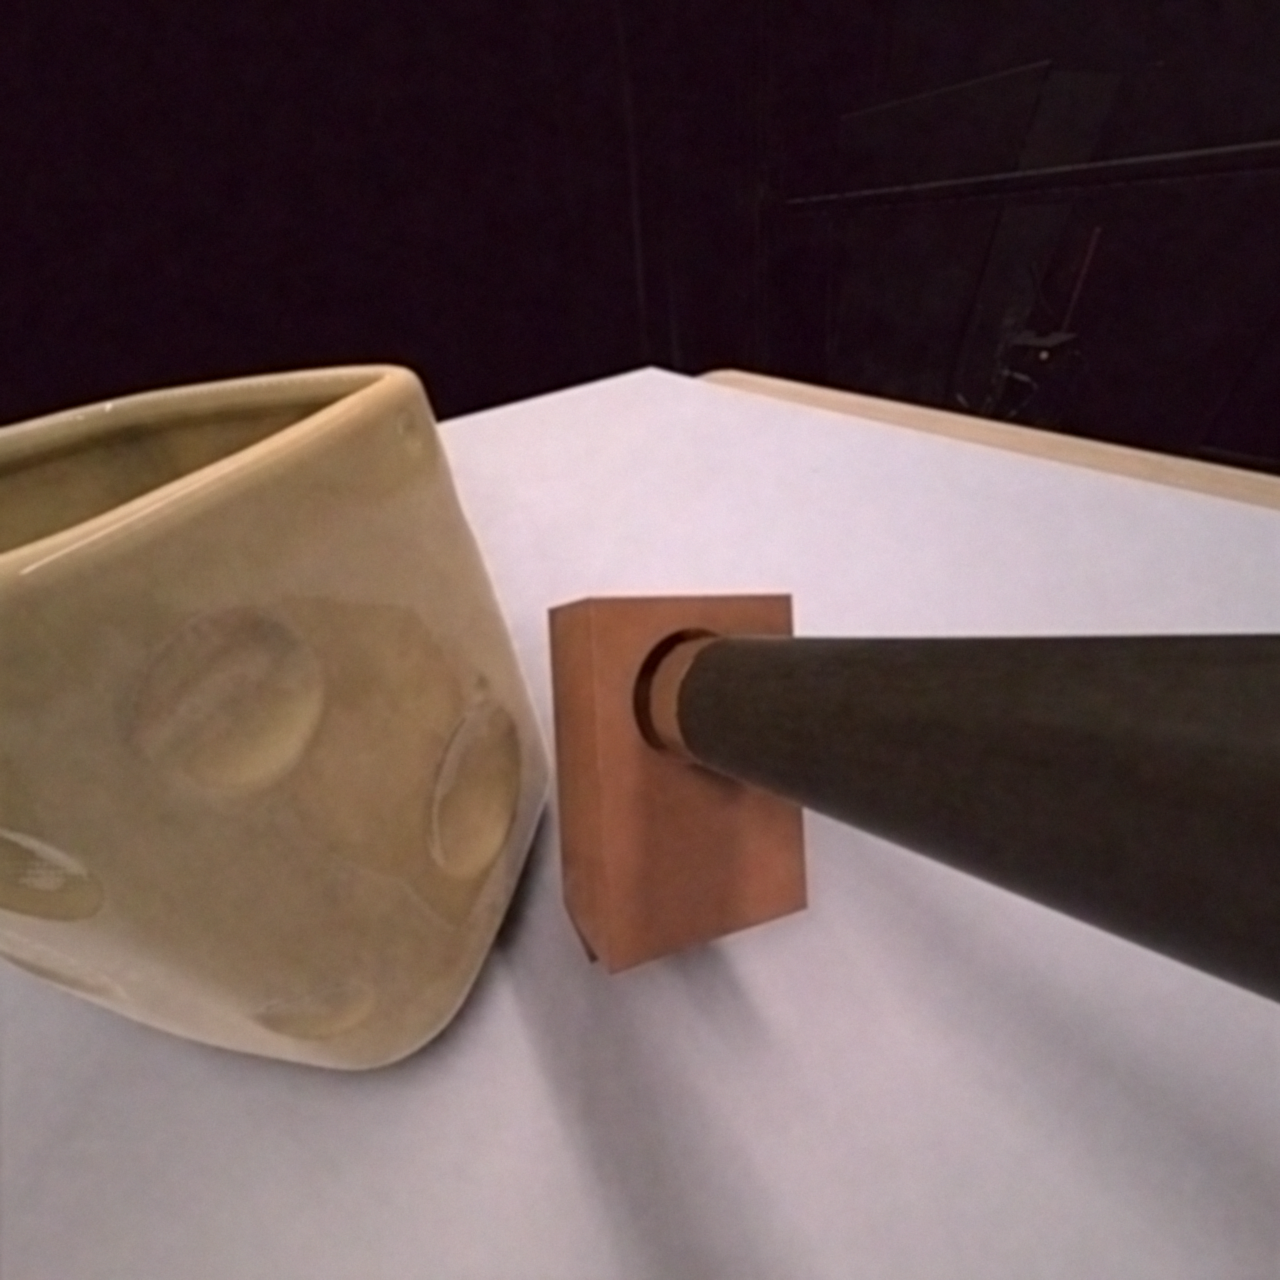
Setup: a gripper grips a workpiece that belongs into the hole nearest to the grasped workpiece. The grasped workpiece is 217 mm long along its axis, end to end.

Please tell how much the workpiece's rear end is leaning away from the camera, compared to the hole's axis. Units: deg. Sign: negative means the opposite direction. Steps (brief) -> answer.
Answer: If it were straight, the workpiece would be seen about 31° from end-on
It's seen about 33° from end-on
Its rear end leans 33 - 31 = 2° away from the camera, so its leading end points towards the camera
So: 2

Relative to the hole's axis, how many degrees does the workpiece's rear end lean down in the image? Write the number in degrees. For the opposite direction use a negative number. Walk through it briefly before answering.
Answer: Leading end at [697, 697]
50 mm back along its center line: [1088, 752]
If it were straight, that would be at [1075, 757]
The difference has a component of 6.5 px up in the image
At about 14.64 px/mm, that's 6.5 / 14.64 = 0.4 mm
Its rear end leans asin(0.4 / 50) = 0° that way
So: 0

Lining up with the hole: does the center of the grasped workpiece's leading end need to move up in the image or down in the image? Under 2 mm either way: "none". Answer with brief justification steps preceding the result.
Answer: Leading end at [697, 697], hole at [693, 695]
Gap along the axis ≈ 1.1 mm
Pushed straight in, it lands at [694, 696]
Its miss has a component of 1.0 px down in the image
Scale that way ≈ 6.41 px/mm
Offset = 1.0 / 6.41 = 0.2 mm
So: none
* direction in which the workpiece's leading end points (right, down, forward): [-0.44, 0.02, 0.90]
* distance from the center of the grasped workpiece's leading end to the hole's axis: 0.2 mm
